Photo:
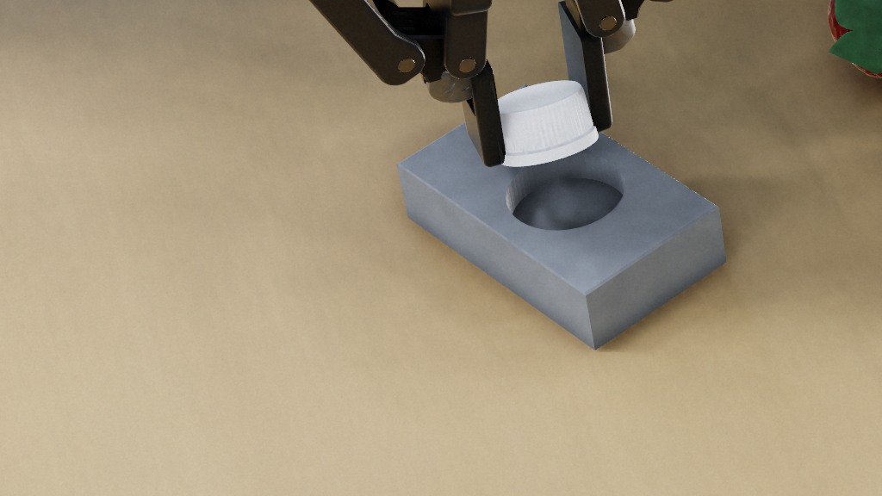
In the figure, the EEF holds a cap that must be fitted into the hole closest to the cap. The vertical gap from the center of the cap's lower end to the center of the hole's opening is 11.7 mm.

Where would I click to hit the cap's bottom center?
[548, 148]

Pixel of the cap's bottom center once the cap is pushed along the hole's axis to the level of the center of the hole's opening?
[553, 178]

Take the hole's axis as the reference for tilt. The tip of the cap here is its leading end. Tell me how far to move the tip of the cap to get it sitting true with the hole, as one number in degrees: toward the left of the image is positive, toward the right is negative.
4.5°

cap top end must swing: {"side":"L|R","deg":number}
{"side":"R","deg":4.5}

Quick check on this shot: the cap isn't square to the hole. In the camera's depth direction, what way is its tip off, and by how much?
Toward the camera, 23.6°

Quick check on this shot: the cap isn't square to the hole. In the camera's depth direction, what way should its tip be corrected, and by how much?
Away from the camera, 23.6°

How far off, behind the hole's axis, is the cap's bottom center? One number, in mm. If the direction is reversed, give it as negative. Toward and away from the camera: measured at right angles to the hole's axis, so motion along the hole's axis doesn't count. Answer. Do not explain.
7.0

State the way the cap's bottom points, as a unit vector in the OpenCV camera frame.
[0.25, 0.93, 0.28]

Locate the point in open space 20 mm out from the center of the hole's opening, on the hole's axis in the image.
[556, 140]

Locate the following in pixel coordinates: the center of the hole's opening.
[565, 191]

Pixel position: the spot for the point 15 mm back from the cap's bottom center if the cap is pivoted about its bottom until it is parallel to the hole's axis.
[541, 110]

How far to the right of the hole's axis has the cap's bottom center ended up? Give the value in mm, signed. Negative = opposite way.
-2.8

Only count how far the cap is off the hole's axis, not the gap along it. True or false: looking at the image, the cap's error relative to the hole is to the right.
False

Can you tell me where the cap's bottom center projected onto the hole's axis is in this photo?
[560, 161]
